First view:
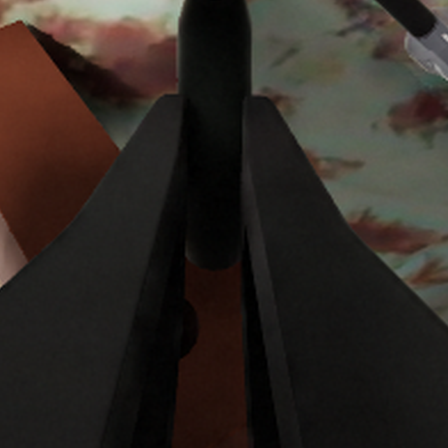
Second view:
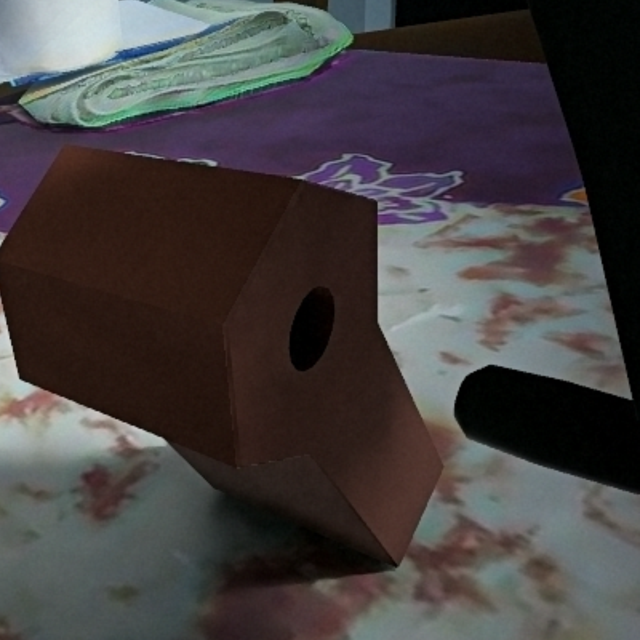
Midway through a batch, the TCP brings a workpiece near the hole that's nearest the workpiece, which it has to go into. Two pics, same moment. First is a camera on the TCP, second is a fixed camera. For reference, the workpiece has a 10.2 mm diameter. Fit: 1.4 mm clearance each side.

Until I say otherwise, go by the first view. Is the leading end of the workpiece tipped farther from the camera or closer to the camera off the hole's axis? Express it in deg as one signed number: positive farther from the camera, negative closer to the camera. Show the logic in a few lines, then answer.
If it were straight, the workpiece would be seen about 33° from end-on
It's seen about 34° from end-on
Its back end leans 34 - 33 = 1° farther from the camera, so its leading end points closer to the camera
Answer: -1
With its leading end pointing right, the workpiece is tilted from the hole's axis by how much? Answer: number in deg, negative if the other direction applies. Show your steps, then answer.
Leading end at (214,249)
30 mm back along its center line: (214,107)
If it were straight, that would be at (219,111)
The difference has a component of 4.3 px left
At about 8.23 px/mm, that's 4.3 / 8.23 = 0.5 mm
Its back end leans asin(0.5 / 30) = 1° that way, so its leading end points right
Answer: 1
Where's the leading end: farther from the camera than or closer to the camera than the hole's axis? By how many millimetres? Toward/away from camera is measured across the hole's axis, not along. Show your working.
The first view: leading end at (214,249), hole at (159,326)
The second view: leading end at (463,396), hole at (312,328)
Let g be the gap along the axis, d the offset away from the first view's camera, and s the offset to the right in the first view
s ≈ 8.4 mm
In the first view it looks 10.0 mm out along the axis: 0.48 g + 0.88 d - 0.05 s = 10.0
In the second view it looks 19.3 mm out along the axis: 0.9 g + 0.24 d - 0.36 s = 19.3
Solving: g = 25.3 mm, d = -2.0 mm
Answer: closer, 2.0 mm
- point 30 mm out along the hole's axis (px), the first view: (154,219)
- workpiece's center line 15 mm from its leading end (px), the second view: (601,437)
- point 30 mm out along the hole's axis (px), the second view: (530,387)
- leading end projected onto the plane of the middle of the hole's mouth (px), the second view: (281,344)
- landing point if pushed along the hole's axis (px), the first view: (211,336)
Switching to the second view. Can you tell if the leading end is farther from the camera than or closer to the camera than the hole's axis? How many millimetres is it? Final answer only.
closer, 8.0 mm
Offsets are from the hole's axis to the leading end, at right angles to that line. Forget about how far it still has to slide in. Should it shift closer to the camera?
No
